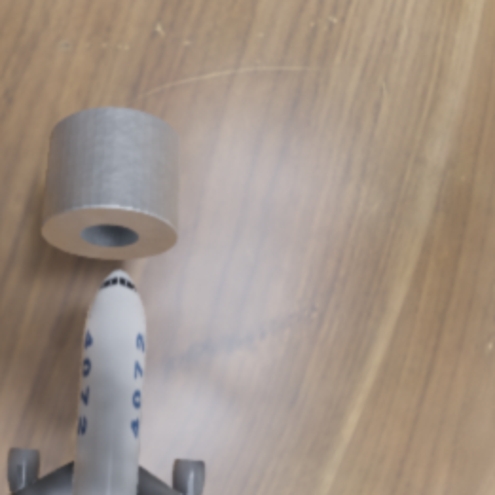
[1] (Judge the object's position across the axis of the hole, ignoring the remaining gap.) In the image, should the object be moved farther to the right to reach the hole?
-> No

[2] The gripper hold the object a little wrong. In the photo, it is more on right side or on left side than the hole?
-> Right side
